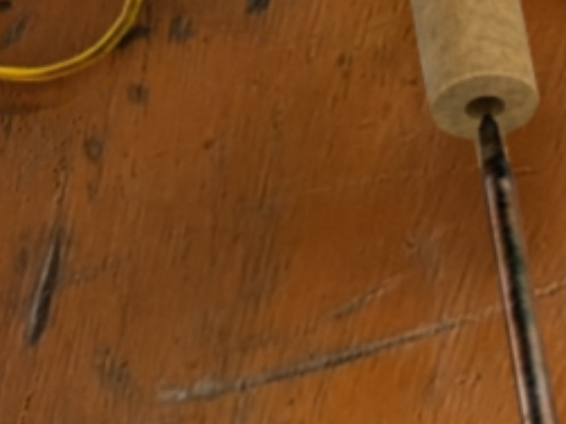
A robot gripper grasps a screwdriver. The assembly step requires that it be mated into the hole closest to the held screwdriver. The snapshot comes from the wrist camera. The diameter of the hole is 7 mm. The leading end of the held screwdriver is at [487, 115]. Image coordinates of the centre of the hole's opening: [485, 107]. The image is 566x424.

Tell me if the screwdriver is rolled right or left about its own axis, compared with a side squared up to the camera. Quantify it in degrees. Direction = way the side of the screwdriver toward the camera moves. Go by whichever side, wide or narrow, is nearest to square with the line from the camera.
Hard to tell from this view: somewhere between 14° left and 15° right. I'd look again from closer, or from another side.

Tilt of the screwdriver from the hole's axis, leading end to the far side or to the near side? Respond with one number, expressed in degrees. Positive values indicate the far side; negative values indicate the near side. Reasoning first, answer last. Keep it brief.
If it were straight, the screwdriver would be seen about 57° from end-on
It's seen about 36° from end-on
Its rear end leans 57 - 36 = 21° to the near side, so its leading end points to the far side
Answer: 21
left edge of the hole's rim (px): [464, 111]
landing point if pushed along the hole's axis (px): [485, 108]
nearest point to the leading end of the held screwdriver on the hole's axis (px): [486, 115]
